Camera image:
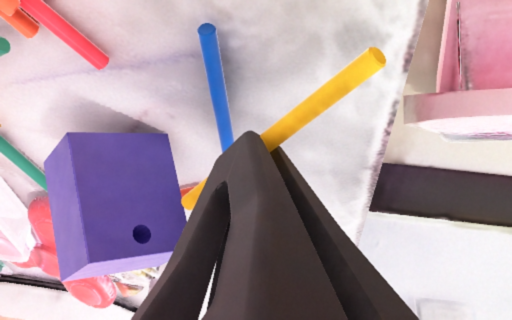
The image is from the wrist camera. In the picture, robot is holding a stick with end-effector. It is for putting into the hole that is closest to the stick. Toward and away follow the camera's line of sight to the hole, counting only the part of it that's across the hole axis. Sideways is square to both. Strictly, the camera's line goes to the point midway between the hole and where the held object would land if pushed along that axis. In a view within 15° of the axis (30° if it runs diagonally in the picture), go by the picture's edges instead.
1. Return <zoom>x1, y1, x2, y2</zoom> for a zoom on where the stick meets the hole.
<zoom>110, 180, 220, 290</zoom>
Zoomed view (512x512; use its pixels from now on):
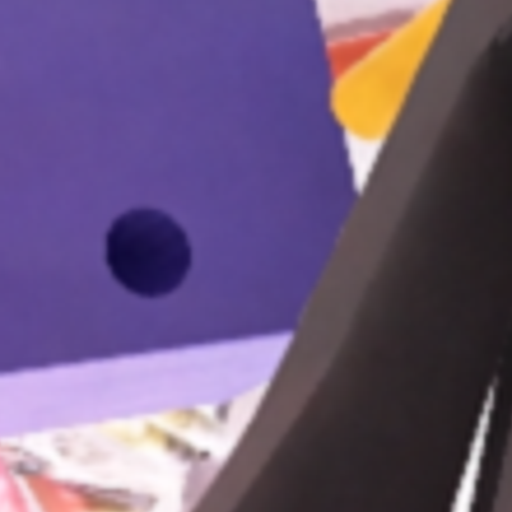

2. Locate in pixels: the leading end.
(362, 108)

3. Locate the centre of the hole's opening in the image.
(148, 251)

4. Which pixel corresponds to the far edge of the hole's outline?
(183, 229)

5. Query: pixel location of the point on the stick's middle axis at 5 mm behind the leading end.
(403, 77)

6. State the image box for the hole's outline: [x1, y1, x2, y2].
[105, 207, 190, 297]

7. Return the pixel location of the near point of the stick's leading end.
(336, 125)

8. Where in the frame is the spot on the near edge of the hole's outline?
(112, 275)

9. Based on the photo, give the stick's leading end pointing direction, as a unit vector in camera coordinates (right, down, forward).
[-0.59, 0.44, 0.68]

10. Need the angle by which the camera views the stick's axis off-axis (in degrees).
39

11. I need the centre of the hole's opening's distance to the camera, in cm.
16.9 cm

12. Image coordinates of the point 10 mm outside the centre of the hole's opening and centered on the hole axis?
(215, 209)

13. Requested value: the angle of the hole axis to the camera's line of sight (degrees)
29

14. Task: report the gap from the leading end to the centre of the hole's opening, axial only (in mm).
18.6

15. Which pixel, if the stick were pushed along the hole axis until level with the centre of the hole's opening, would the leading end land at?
(230, 194)

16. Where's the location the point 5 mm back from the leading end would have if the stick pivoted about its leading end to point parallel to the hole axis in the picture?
(402, 83)

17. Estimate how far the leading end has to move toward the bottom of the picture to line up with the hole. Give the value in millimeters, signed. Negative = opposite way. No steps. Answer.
0.3

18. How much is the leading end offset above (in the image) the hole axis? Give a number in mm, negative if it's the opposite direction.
0.3

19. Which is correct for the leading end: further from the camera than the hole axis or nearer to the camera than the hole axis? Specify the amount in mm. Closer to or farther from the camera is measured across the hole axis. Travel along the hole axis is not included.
7.5 mm further

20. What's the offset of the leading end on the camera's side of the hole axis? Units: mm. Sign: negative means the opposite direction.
-7.5

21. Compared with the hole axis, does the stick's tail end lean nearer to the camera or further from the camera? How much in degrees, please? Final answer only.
4° further

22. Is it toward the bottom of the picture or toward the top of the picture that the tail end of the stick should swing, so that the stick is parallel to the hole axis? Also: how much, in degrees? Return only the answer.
3° down
